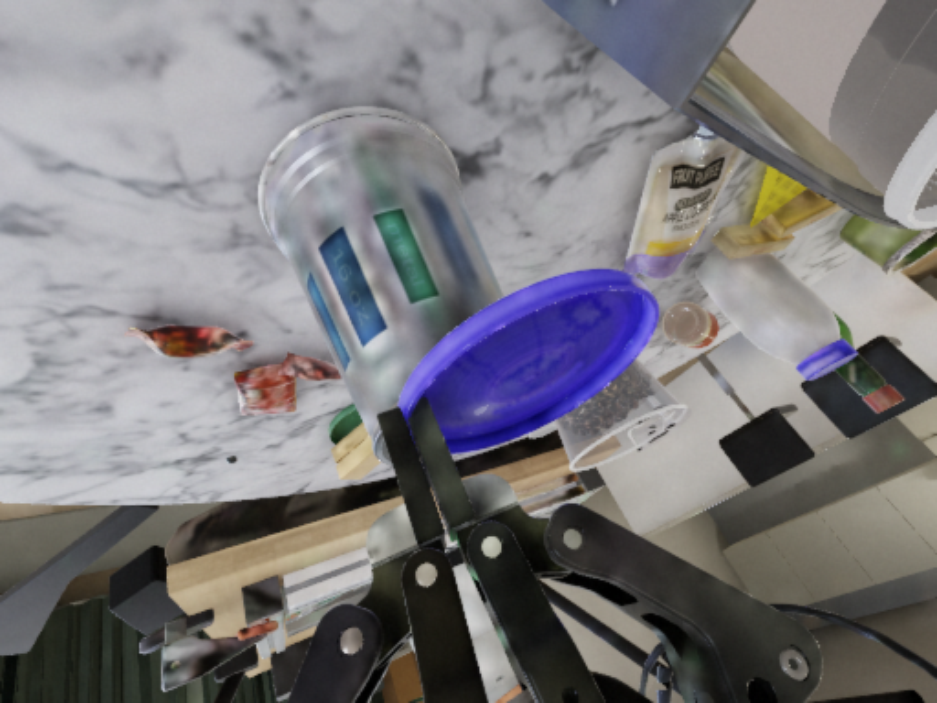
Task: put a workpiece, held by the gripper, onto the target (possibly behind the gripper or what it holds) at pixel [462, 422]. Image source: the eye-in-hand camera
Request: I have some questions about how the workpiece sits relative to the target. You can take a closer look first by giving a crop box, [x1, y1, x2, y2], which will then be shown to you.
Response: [300, 100, 840, 640]
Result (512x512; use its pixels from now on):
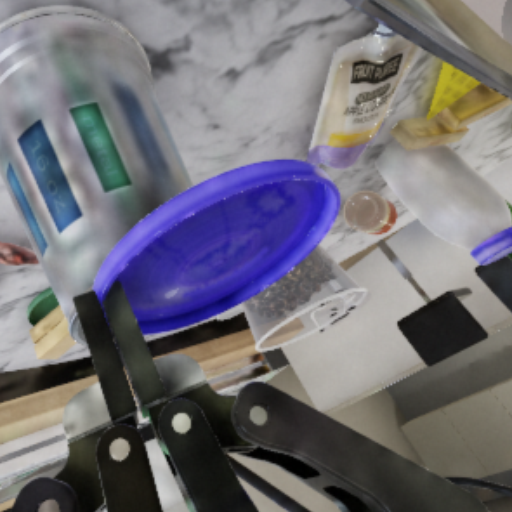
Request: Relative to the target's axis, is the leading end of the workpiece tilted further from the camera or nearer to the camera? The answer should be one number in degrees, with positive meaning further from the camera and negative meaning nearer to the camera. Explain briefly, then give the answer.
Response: Leading end at [213, 253]
10 mm back along its center line: [227, 277]
If it were straight, that would be at [227, 278]
The difference has a component of 0.1 px nearer to the camera
At about 1.09 px/mm, that's 0.1 / 1.09 = 0.1 mm
Its back end leans asin(0.1 / 10) = 1° that way, so its leading end points further from the camera
=> 1
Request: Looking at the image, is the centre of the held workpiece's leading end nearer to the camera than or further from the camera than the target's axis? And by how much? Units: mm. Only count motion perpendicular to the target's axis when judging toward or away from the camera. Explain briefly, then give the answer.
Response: Leading end at [213, 253], target at [153, 305]
Gap along the axis ≈ 0.8 mm
Pushed straight on, it lands at [212, 252]
Its miss has a component of 21.4 px nearer to the camera
Scale that way ≈ 1.07 px/mm
Offset = 21.4 / 1.07 = 20.0 mm
=> nearer, 20.0 mm
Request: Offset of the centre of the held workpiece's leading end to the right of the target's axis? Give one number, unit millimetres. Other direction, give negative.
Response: 27.9
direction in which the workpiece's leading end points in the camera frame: [-0.39, -0.78, 0.49]
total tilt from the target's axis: 0°
